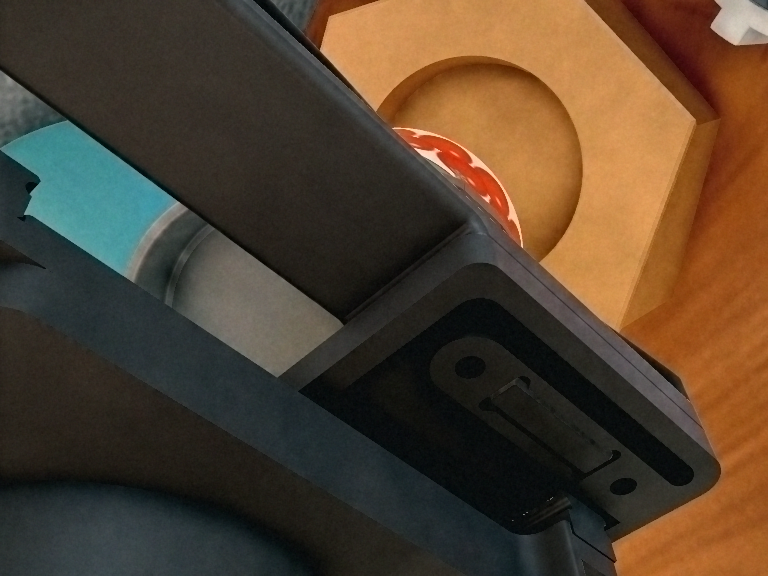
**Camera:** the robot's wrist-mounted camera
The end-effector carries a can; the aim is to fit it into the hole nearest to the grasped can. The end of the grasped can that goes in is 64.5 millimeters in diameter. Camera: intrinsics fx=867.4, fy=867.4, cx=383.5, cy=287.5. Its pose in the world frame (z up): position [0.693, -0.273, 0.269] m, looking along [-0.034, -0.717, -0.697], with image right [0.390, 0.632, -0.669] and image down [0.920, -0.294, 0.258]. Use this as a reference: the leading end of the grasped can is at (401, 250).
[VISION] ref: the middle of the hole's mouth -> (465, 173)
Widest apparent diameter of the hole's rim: 232 px
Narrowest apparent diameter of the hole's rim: 222 px
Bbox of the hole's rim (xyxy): [359, 55, 582, 286]
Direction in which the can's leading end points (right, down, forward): [0.29, -0.27, 0.92]
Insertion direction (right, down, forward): [0.34, -0.11, 0.93]

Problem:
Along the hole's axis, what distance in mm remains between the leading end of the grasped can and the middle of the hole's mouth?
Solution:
Unclear from nearly end-on: roughly 15 to 42 mm. A side view would help.
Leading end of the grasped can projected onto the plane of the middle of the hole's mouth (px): (436, 242)
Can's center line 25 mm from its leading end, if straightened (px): (367, 257)

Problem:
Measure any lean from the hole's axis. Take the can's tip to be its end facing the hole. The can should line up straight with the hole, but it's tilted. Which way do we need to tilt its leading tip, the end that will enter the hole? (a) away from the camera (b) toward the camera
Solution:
b

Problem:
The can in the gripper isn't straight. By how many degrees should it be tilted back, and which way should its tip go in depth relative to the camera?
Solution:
2.2°, tip toward the camera

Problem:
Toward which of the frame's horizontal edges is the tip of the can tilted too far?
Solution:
Toward the top edge

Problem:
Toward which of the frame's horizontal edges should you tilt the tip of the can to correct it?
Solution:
Toward the bottom edge

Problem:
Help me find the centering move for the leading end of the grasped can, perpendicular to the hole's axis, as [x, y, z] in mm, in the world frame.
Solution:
[-15.0, 15.1, -7.0]

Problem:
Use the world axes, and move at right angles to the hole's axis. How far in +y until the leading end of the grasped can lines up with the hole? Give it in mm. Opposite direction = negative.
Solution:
+15.1

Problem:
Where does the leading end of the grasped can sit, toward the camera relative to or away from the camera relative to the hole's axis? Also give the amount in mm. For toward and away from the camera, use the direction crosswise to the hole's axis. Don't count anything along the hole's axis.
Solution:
Away, 10.9 mm

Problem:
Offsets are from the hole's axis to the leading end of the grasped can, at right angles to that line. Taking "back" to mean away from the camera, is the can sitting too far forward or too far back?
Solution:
too far back

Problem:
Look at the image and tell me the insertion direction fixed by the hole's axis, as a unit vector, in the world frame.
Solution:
[0.00, -0.42, -0.91]
